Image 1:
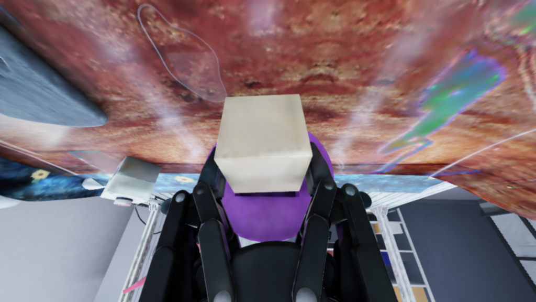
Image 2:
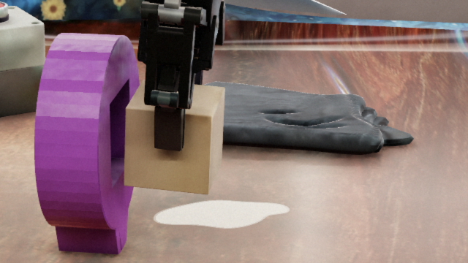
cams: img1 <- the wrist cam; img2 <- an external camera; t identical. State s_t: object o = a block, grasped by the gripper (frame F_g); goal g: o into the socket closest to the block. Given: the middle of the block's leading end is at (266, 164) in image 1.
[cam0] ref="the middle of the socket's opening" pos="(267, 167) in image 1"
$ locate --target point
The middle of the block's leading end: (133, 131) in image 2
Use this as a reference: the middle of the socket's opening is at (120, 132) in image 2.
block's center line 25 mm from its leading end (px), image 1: (264, 150)
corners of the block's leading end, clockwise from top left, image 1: (239, 142), (292, 140), (299, 191), (233, 193)
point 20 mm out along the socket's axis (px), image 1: (266, 158)
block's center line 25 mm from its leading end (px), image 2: (167, 135)
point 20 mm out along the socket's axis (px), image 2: (148, 134)
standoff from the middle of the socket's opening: 9.0 mm
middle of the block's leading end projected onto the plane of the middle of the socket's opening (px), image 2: (120, 131)
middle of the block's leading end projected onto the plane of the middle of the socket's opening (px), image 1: (266, 167)
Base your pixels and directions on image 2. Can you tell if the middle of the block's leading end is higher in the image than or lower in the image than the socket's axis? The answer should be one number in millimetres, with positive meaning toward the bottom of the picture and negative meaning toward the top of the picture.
-1.0
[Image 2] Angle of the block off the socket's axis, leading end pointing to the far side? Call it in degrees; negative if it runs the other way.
-1
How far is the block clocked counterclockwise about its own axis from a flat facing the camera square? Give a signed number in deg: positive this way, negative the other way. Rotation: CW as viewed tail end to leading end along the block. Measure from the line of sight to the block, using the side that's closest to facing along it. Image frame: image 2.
22
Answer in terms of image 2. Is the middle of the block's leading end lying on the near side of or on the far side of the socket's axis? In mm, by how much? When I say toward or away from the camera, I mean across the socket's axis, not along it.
0.9 mm to the far side
